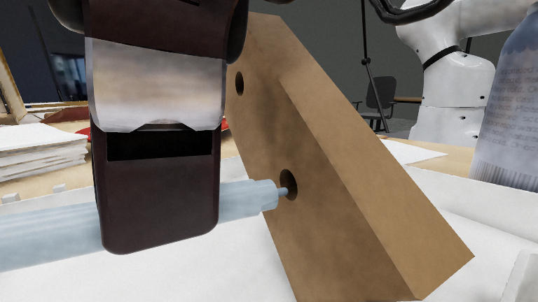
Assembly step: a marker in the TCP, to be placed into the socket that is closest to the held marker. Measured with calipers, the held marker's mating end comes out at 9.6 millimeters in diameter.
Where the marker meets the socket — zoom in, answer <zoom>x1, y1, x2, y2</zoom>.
<zoom>180, 130, 310, 260</zoom>
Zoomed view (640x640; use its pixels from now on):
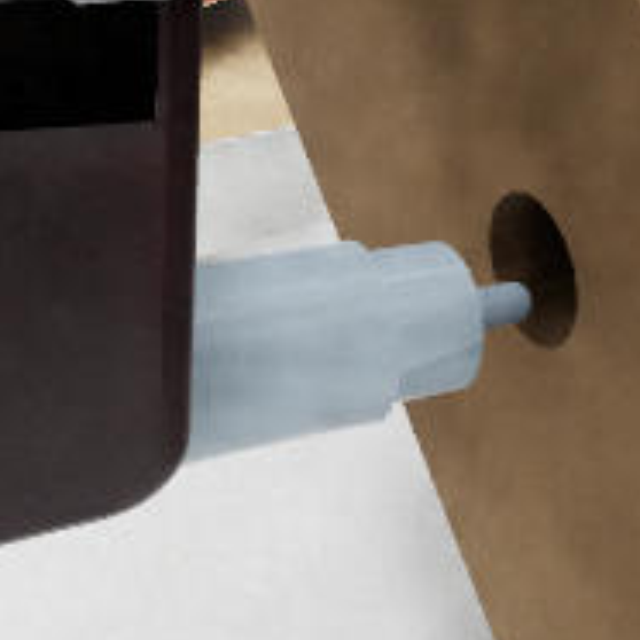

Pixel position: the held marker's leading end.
[528, 299]

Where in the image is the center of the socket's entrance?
[530, 269]

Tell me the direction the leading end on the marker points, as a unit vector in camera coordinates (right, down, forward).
[0.87, -0.06, 0.48]

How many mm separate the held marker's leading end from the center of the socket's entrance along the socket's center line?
0 mm

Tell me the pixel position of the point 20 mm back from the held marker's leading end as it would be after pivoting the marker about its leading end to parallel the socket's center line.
[249, 379]

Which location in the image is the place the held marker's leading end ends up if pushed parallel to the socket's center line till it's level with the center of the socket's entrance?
[531, 298]

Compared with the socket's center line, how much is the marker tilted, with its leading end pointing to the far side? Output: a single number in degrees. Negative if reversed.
4

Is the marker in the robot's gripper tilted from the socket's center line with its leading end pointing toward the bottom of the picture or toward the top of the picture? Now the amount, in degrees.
down, 5°

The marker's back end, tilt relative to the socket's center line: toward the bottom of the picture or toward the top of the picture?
up

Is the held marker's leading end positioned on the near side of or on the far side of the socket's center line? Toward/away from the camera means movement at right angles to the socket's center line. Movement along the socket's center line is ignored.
far side
